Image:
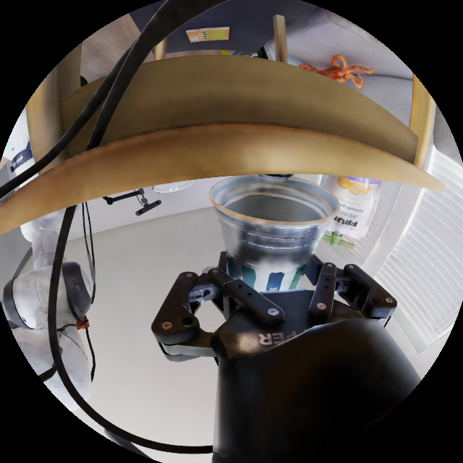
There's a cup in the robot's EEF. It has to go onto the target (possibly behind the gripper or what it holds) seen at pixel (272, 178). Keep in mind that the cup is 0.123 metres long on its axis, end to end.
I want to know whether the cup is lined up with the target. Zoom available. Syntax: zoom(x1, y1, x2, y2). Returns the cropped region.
zoom(120, 100, 350, 330)
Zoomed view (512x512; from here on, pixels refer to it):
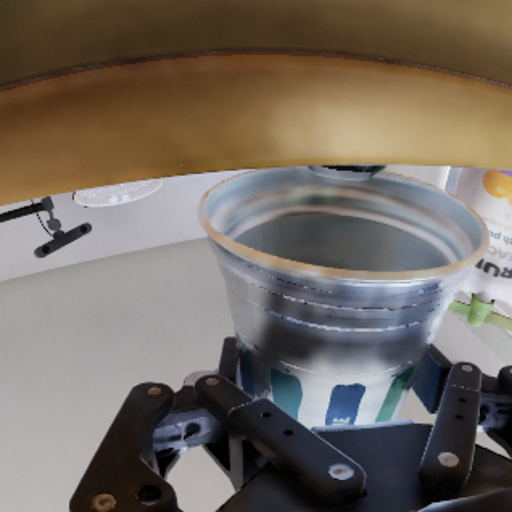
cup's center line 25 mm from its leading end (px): (339, 264)
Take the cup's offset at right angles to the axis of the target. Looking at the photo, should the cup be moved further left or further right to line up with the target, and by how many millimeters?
Further left, 2.7 mm
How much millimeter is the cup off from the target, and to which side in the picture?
2.7 mm to the right
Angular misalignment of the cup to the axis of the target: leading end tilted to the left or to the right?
left
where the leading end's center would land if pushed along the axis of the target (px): (348, 177)
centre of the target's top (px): (339, 175)
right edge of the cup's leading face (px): (483, 218)
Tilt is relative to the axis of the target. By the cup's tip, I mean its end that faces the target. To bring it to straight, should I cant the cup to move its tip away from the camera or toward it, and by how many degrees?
Tip toward the camera, 2°
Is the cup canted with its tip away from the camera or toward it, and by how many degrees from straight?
Tip away from the camera, 2°
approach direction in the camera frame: [-0.01, -0.80, -0.60]
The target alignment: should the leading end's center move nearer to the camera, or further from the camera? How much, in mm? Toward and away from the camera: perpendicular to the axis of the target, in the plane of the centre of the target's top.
1.8 mm further
